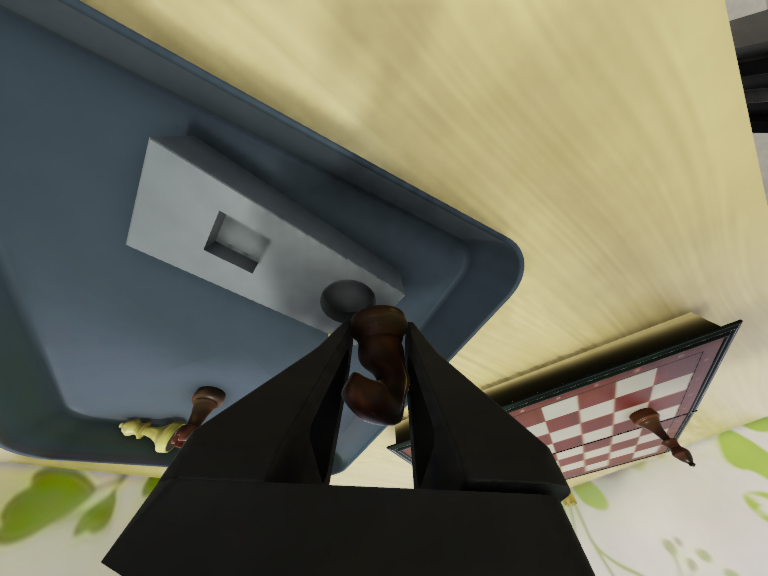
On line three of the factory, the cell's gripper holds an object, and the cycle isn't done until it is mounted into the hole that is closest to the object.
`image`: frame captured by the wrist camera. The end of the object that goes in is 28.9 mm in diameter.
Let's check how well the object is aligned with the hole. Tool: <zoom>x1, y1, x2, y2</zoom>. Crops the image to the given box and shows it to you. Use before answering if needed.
<zoom>230, 210, 470, 450</zoom>
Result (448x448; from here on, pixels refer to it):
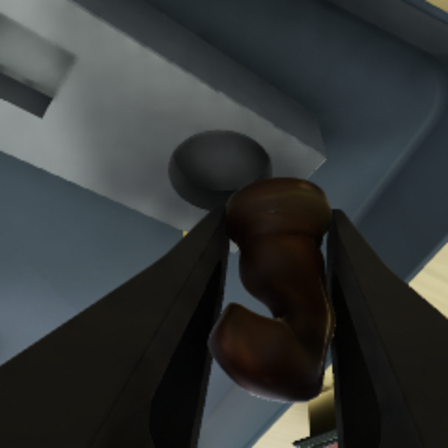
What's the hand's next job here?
Swing the object's tail end 16° toward the camera, pivoting on its leading end. Shift the object 16 mm left and 1 mm away from the camera. Then push it straight in.
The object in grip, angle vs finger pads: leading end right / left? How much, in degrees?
left, 8°
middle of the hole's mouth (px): (221, 173)
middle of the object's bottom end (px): (277, 205)
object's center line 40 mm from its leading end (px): (292, 365)
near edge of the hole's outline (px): (218, 129)
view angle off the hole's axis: 38°
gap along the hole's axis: 16 mm
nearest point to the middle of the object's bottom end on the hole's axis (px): (218, 210)
